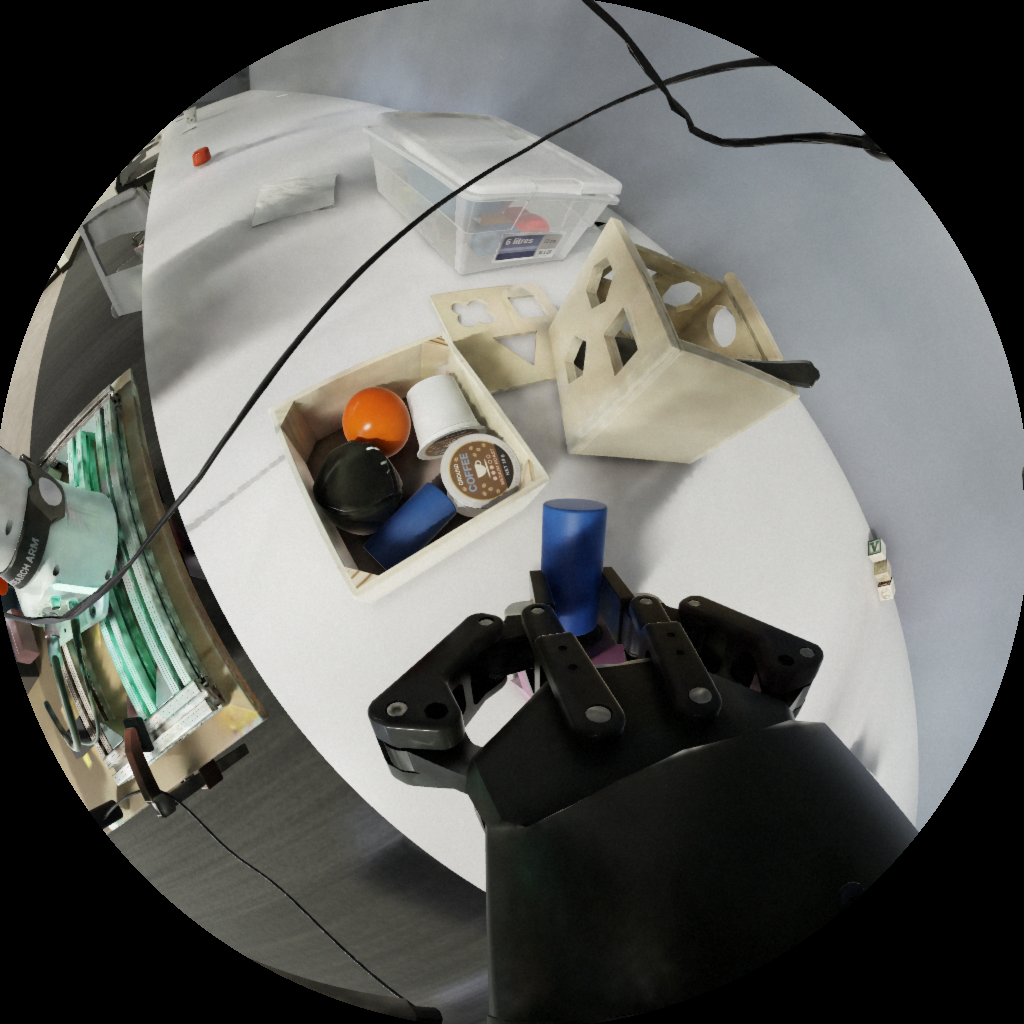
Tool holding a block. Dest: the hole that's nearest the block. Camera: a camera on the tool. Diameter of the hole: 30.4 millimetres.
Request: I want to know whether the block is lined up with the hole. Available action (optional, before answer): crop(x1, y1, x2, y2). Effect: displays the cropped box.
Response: crop(400, 410, 660, 670)
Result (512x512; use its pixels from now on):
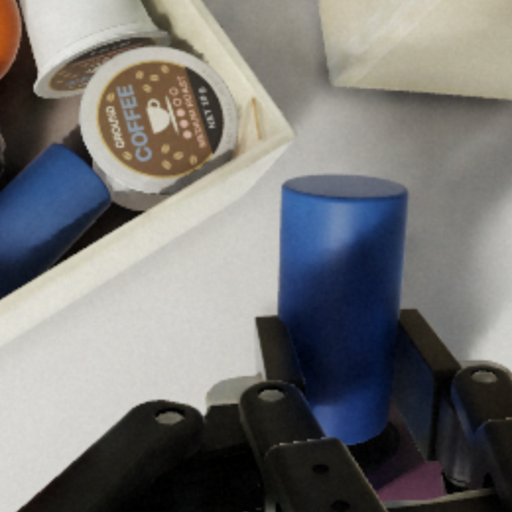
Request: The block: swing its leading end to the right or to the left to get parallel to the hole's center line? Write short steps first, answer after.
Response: Leading end at (330,416)
50 mm back along its center line: (343,227)
If it were straight, that would be at (287,232)
The difference has a component of 55.8 px to the right
At about 4.31 px/mm, that's 55.8 / 4.31 = 12.9 mm
Its tail end leans asin(12.9 / 50) = 15° that way, so its leading end points to the left
So: right
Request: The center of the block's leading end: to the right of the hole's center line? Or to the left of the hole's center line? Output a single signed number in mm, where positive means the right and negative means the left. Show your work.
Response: Leading end at (330,416), hole at (336,447)
Gap along the axis ≈ 8.3 mm
Pushed straight in, it lands at (336,443)
Its miss has a component of 1.3 px to the right
Scale that way ≈ 3.87 px/mm
Offset = 1.3 / 3.87 = 0.3 mm
So: 0.3
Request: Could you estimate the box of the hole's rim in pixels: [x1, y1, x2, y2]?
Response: [278, 416, 394, 482]
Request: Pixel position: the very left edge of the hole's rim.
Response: (278,460)
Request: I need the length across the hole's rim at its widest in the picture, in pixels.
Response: 118 px
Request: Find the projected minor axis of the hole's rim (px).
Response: 62 px
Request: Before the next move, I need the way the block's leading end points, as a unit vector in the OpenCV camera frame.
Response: [-0.01, 0.98, 0.22]
